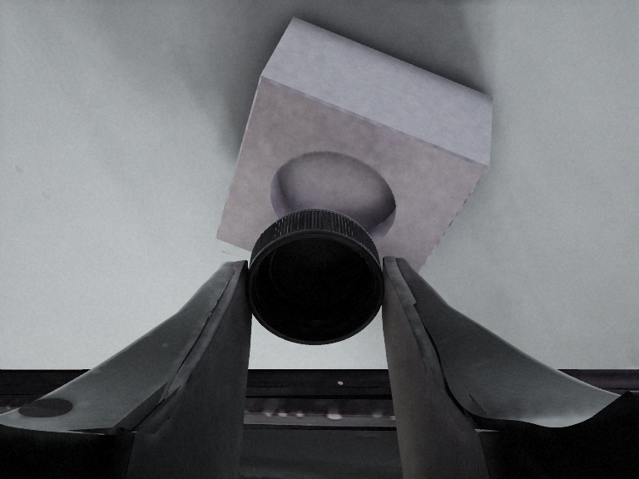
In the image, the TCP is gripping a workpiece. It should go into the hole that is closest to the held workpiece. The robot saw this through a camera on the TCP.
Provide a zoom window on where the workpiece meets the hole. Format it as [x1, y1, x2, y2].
[200, 60, 490, 350]
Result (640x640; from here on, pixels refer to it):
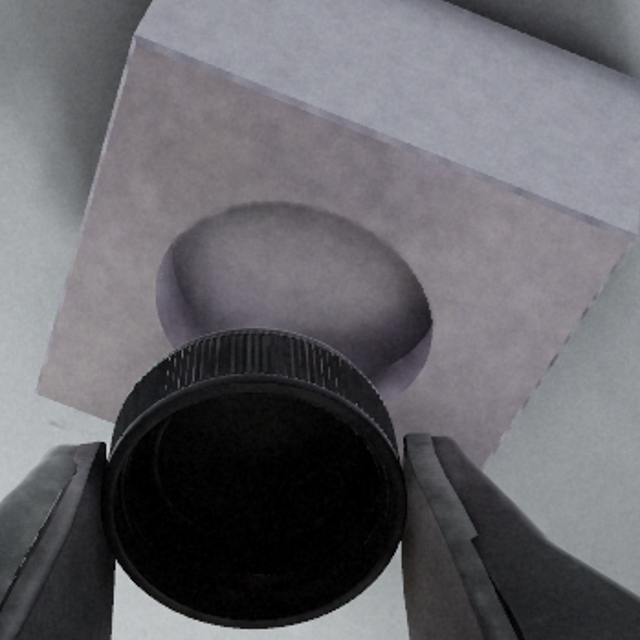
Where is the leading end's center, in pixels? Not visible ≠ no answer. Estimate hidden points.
[253, 442]
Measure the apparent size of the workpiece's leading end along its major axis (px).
275 px
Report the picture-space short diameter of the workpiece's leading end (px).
229 px
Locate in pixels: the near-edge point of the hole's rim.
[325, 210]
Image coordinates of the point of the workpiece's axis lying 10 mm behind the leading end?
[253, 497]
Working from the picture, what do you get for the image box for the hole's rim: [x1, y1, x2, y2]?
[155, 201, 432, 420]
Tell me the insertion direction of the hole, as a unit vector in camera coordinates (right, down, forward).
[0.22, -0.68, 0.70]
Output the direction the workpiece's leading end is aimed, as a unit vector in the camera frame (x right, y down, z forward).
[-0.01, -0.52, 0.85]
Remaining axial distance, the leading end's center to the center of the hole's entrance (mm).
18.7 mm
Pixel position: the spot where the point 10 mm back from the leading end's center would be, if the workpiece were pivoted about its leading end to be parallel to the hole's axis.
[231, 512]
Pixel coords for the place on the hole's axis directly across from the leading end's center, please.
[255, 432]
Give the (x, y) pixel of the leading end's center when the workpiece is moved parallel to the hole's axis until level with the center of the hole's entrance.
[290, 328]
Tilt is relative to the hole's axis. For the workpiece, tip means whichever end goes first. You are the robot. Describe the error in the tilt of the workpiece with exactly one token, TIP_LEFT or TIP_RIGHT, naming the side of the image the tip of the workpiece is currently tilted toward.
TIP_LEFT
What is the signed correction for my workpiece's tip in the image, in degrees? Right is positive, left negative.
10°
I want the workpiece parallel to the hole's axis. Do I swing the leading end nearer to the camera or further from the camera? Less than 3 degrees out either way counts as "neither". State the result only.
Nearer
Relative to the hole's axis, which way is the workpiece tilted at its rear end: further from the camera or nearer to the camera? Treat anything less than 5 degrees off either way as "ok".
Nearer
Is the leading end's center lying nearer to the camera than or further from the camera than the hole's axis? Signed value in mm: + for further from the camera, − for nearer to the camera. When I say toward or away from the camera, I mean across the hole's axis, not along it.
+1.6
